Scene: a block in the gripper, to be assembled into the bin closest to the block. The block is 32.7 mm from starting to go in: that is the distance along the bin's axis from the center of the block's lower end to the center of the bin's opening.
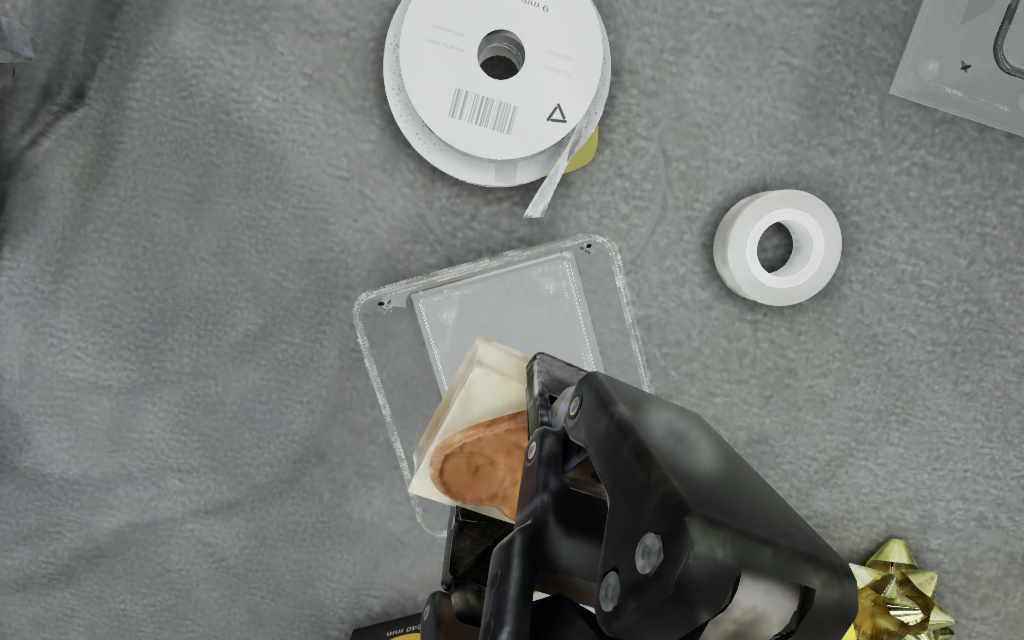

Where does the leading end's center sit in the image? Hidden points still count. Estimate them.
(515, 423)
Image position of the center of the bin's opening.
(514, 391)
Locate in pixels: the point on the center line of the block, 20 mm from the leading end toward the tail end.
(518, 466)
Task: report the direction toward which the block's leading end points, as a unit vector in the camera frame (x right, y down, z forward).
[-0.04, -0.49, 0.87]
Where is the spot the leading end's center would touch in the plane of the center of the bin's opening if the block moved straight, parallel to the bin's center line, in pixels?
(513, 394)
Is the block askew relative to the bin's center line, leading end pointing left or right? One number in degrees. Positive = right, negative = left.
0
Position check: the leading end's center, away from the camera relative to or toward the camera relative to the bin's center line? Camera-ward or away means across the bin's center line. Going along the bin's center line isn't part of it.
Away
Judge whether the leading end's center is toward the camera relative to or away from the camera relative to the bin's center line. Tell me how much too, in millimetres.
Away, 1.1 mm
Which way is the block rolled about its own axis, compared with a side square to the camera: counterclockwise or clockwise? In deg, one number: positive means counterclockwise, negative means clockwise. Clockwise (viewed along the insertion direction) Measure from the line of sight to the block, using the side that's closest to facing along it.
-29
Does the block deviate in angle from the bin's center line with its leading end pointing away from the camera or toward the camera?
Toward
